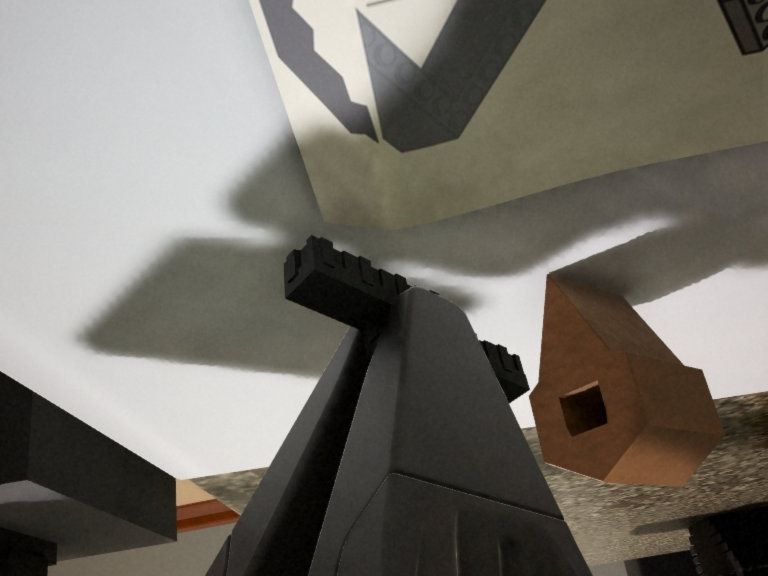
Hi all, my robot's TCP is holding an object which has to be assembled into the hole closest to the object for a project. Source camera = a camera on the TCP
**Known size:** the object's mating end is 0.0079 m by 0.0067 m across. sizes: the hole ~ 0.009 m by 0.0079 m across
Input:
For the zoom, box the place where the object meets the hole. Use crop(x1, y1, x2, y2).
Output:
crop(450, 240, 670, 460)
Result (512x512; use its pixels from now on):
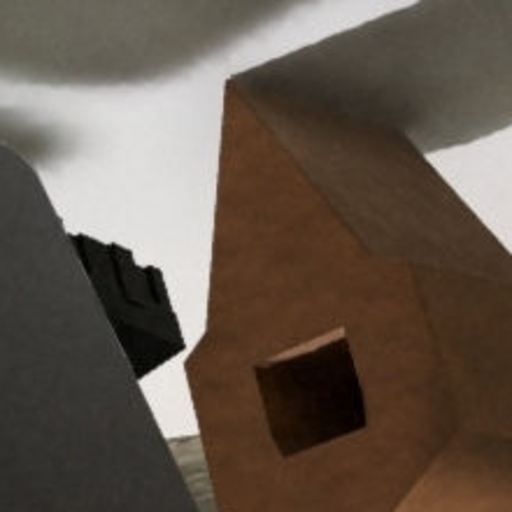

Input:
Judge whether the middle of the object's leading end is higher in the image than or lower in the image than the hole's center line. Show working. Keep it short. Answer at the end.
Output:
Leading end at (142, 335), hole at (310, 394)
Gap along the axis ≈ 20.9 mm
Pushed straight in, it lands at (320, 363)
Its miss has a component of 32.1 px toward the top of the picture
Scale that way ≈ 12.96 px/mm
Offset = 32.1 / 12.96 = 2.5 mm
So: Higher

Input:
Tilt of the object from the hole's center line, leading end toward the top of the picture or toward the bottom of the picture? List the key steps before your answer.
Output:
Leading end at (142, 335)
10 mm back along its center line: (41, 291)
If it were straight, that would be at (42, 319)
The difference has a component of 27.3 px toward the top of the picture
At about 14.96 px/mm, that's 27.3 / 14.96 = 1.8 mm
Its rear end leans asin(1.8 / 10) = 10° that way, so its leading end points toward the bottom of the picture
So: Down

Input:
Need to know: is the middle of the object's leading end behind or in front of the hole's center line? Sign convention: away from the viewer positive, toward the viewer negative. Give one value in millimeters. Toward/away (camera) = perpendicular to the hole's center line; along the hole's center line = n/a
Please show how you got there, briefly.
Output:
Leading end at (142, 335), hole at (310, 394)
Gap along the axis ≈ 20.9 mm
Pushed straight in, it lands at (320, 363)
Its miss has a component of 6.9 px toward the viewer
Scale that way ≈ 10.83 px/mm
Offset = 6.9 / 10.83 = 0.6 mm
So: -0.6

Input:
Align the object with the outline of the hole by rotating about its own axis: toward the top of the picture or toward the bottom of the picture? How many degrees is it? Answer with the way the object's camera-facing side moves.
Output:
11° down

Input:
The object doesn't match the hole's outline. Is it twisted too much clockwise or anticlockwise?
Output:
anticlockwise
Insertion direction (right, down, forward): [0.77, 0.18, 0.61]
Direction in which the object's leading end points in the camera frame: [0.77, 0.36, 0.53]
